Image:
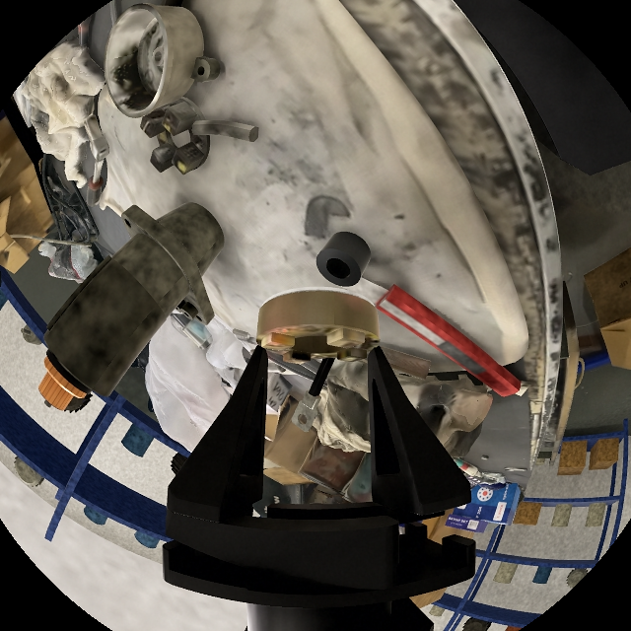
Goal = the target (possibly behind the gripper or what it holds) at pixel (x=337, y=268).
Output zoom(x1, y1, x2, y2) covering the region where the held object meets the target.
zoom(190, 160, 490, 460)
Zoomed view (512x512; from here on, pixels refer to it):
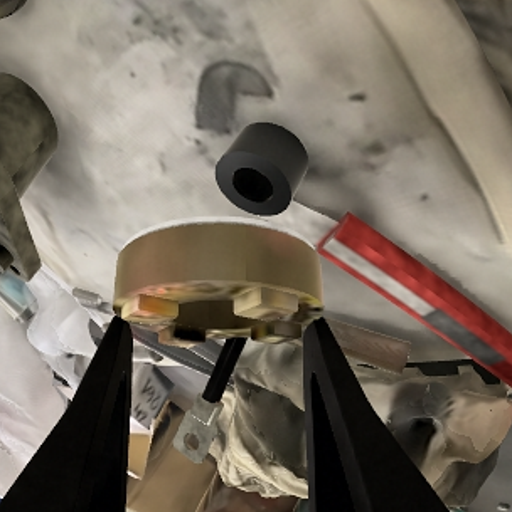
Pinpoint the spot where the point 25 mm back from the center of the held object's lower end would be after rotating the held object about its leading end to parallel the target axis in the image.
(173, 337)
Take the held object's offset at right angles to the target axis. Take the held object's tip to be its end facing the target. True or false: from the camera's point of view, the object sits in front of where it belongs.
True
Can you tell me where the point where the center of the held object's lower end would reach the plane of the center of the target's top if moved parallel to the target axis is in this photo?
(263, 189)
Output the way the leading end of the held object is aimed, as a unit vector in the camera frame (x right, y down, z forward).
[0.01, -0.93, 0.38]
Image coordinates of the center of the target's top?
(252, 185)
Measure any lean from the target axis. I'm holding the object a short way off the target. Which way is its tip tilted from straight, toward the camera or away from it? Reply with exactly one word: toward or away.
toward
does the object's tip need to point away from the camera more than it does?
yes
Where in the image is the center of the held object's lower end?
(218, 262)
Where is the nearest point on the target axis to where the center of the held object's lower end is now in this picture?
(206, 257)
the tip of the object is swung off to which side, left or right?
left
